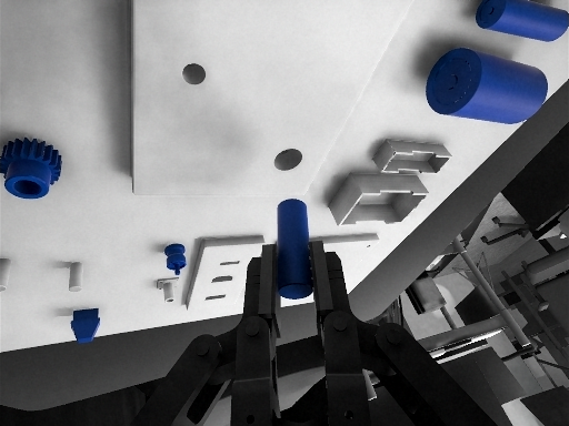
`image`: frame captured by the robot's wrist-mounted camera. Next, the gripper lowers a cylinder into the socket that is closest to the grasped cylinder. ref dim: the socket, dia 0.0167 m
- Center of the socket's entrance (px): (288,160)
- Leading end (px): (291,207)
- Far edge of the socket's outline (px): (291,169)
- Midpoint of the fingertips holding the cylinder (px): (294,265)
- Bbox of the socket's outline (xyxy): [274, 149, 302, 170]
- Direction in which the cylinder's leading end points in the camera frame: [-0.02, -0.78, 0.63]
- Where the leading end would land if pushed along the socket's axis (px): (277,170)
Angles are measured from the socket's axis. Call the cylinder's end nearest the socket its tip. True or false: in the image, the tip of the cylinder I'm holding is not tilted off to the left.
True
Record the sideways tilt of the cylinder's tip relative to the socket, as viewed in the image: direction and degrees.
Right, 14.0°
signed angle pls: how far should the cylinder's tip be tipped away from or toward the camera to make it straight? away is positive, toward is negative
-7.6°
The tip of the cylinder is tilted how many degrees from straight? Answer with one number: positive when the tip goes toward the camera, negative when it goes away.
-7.6°
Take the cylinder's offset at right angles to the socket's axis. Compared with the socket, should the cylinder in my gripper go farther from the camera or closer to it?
It should go closer to the camera.
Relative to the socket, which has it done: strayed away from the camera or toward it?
away
